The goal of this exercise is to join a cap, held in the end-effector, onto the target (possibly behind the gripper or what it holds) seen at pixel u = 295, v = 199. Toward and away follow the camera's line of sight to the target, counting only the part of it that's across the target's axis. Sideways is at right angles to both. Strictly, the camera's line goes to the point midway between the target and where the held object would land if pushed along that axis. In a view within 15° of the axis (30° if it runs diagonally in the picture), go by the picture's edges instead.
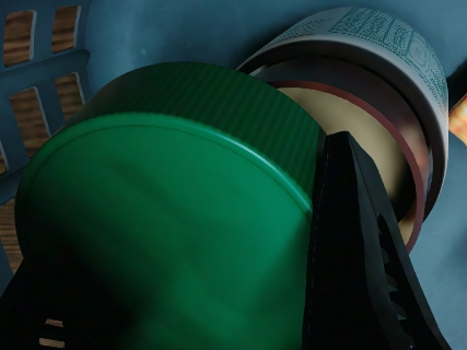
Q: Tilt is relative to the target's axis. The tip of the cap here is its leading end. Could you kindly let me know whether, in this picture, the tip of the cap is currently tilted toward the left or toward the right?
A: The tip is tilted toward the left.
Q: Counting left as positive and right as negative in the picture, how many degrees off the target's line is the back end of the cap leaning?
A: -7°
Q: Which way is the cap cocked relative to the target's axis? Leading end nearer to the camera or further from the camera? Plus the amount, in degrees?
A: 3 degrees nearer
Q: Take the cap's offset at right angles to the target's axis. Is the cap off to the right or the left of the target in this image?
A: The left
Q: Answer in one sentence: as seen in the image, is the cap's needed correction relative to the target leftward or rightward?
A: Its needed correction is rightward.
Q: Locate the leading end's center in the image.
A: [202, 206]
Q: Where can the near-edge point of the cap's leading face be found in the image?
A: [275, 87]
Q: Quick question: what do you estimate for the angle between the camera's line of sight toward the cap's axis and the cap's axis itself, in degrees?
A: 38
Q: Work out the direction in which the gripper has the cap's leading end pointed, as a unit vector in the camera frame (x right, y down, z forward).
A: [0.27, -0.56, 0.79]
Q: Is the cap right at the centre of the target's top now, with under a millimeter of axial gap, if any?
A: No
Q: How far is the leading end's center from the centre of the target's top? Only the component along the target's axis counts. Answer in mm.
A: 16.5 mm
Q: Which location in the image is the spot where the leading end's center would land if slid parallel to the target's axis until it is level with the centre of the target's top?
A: [226, 176]
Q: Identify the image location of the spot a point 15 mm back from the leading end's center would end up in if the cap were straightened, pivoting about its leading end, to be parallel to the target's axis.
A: [175, 239]
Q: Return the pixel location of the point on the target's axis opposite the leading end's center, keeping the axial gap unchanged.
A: [278, 232]
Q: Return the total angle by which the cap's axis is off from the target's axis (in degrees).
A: 8
